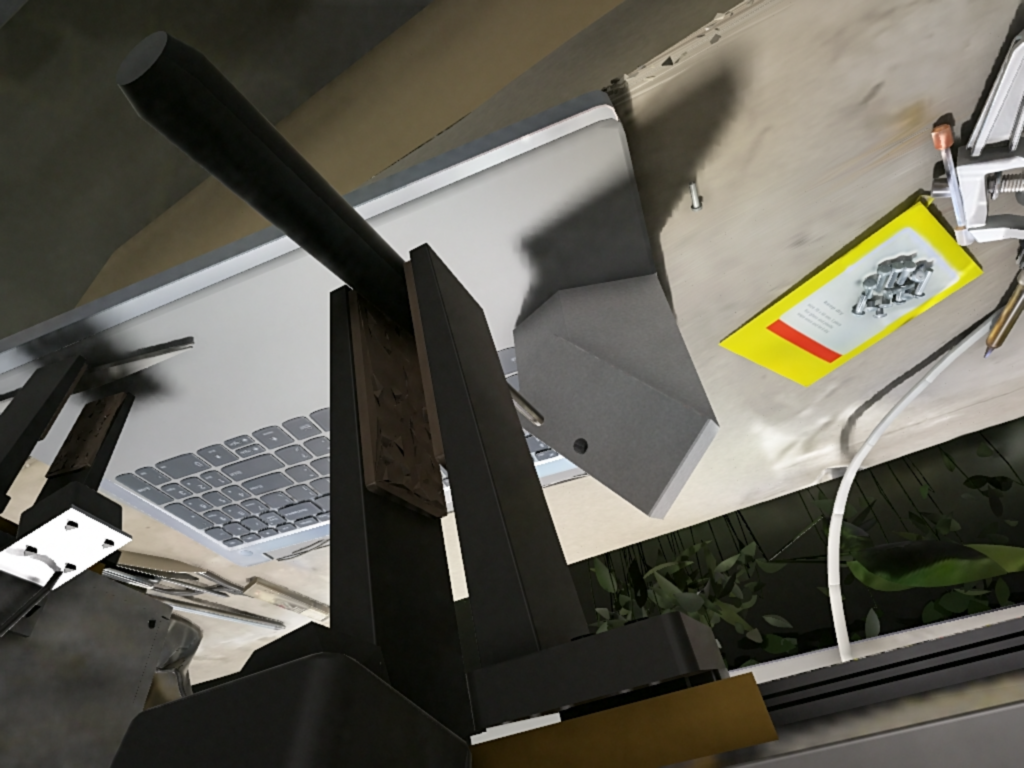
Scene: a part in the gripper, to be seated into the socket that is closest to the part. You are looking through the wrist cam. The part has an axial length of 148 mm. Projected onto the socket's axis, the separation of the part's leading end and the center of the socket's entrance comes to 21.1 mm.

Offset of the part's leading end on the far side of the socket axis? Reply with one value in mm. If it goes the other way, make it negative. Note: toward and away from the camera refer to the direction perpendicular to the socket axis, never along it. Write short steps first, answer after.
Leading end at [543, 424], socket at [580, 446]
Gap along the axis ≈ 21.1 mm
Pushed straight in, it lands at [568, 434]
Its miss has a component of 15.8 px away from the camera
Scale that way ≈ 2.42 px/mm
Offset = 15.8 / 2.42 = 6.5 mm
Answer: 6.5

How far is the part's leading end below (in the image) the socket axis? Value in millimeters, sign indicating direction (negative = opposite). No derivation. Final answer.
-2.3

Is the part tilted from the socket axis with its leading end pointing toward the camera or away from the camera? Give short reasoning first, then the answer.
Leading end at [543, 424]
50 mm back along its center line: [479, 365]
If it were straight, that would be at [461, 389]
The difference has a component of 6.6 px toward the camera
At about 2.89 px/mm, that's 6.6 / 2.89 = 2.3 mm
Its rear end leans asin(2.3 / 50) = 3° that way, so its leading end points away from the camera
Answer: Away

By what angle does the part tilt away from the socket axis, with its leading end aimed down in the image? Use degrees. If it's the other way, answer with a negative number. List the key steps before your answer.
Leading end at [543, 424]
50 mm back along its center line: [479, 365]
If it were straight, that would be at [461, 389]
The difference has a component of 28.7 px up in the image
At about 3.65 px/mm, that's 28.7 / 3.65 = 7.9 mm
Its rear end leans asin(7.9 / 50) = 9° that way, so its leading end points down in the image
Answer: 9
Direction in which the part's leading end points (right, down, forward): [0.39, 0.38, 0.84]
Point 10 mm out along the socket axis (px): [569, 442]
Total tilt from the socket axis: 9 degrees
